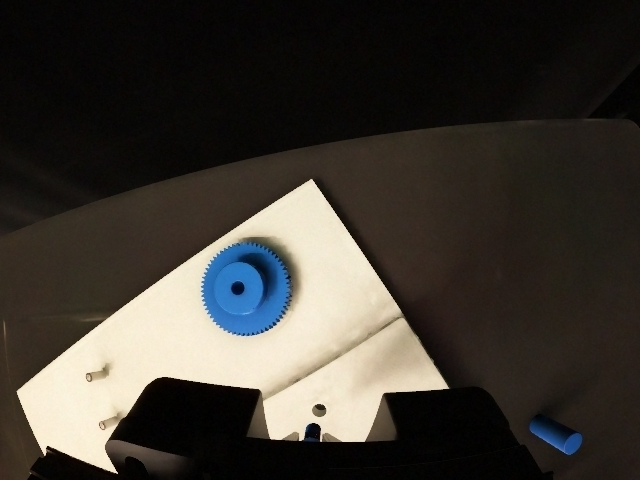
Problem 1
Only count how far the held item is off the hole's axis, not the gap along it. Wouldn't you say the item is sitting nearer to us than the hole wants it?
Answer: No

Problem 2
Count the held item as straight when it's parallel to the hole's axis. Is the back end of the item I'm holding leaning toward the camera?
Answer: No.

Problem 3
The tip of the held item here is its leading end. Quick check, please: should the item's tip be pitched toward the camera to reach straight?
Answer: No

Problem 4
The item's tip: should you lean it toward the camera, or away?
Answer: away

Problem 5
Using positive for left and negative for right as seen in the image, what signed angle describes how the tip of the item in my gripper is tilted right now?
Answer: 4°
